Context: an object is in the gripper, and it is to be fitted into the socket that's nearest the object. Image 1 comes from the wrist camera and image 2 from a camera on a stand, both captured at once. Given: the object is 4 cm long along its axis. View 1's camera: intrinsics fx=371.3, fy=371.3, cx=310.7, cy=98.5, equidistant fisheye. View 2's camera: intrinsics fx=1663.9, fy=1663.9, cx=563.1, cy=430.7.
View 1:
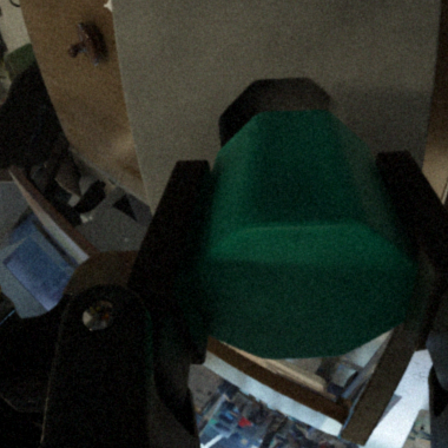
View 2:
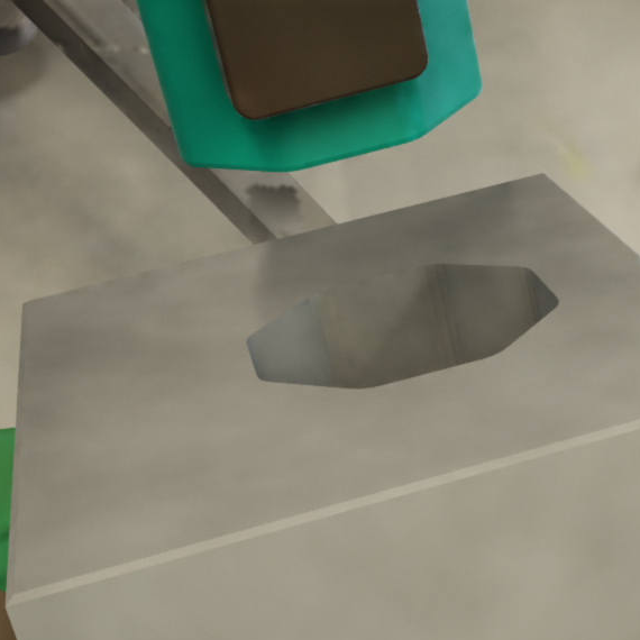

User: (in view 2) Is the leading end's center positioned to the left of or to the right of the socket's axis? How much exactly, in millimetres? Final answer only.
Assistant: Left, 3 mm

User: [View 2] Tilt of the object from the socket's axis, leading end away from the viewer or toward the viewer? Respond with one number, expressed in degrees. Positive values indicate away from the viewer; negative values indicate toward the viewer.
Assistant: 5.2

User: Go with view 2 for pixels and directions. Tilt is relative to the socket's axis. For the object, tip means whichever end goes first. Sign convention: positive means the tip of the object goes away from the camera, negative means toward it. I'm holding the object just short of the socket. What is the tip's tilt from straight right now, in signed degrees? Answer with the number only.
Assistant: 5.2

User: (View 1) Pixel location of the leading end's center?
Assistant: (294, 178)

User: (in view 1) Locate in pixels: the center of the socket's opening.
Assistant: (282, 137)

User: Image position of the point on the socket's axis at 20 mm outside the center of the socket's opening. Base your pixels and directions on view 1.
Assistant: (290, 170)

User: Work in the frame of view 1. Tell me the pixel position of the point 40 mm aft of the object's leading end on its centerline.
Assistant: (303, 308)

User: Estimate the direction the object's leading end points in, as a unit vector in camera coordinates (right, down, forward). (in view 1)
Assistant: [-0.08, -0.35, 0.93]

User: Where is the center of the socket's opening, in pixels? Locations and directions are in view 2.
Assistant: (400, 321)

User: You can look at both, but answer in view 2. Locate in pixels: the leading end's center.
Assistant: (326, 112)

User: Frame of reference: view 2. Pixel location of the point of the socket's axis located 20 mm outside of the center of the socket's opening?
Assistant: (367, 174)

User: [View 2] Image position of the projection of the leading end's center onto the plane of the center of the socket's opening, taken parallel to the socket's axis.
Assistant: (377, 326)

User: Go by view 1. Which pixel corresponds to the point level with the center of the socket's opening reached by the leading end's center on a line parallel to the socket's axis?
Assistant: (282, 128)
